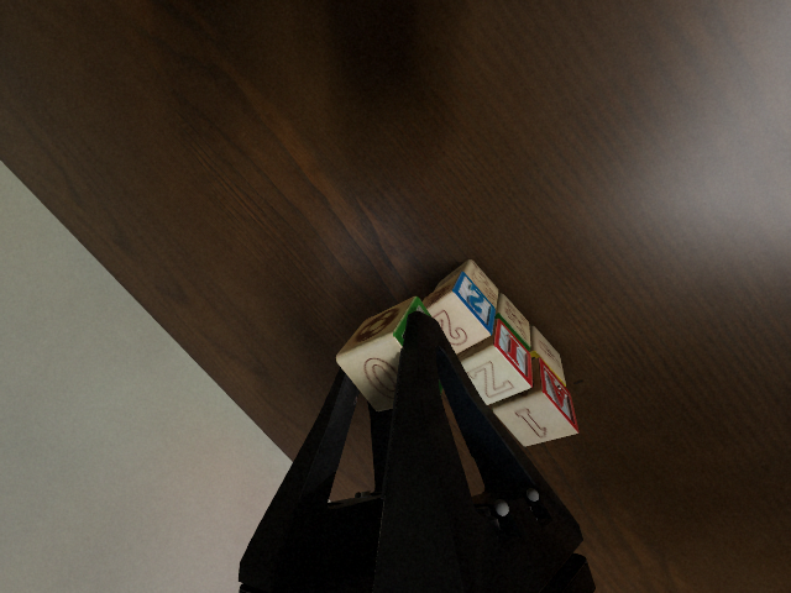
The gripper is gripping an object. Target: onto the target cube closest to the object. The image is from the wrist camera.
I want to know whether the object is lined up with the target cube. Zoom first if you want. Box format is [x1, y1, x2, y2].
[310, 220, 530, 440]
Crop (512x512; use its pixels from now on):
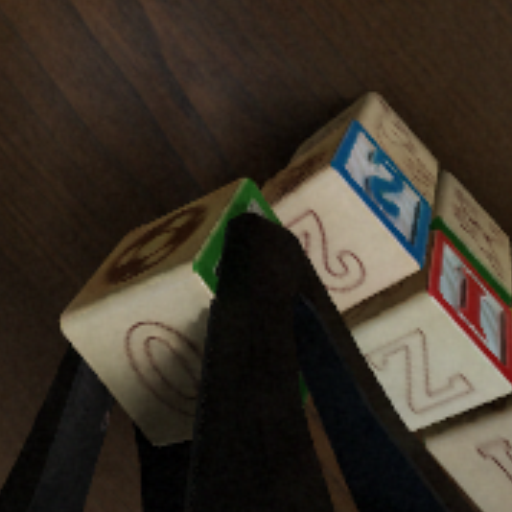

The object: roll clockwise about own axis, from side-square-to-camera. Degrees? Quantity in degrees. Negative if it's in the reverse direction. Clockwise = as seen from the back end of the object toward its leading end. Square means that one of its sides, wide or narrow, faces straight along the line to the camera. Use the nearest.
33

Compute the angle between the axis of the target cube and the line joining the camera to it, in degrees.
33

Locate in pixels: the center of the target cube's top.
(322, 252)

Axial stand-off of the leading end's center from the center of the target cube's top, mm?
19 mm

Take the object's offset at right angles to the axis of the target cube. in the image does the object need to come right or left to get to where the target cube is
right

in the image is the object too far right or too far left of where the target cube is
too far left

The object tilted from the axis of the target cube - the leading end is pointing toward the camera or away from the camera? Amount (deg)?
2 deg toward

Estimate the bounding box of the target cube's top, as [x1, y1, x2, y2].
[230, 164, 423, 328]

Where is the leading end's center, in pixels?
(228, 263)

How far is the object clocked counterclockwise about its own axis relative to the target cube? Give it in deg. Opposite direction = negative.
-10

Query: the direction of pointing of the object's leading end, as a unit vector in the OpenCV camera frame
[0.34, -0.45, 0.83]

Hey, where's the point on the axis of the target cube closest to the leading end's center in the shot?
(301, 300)
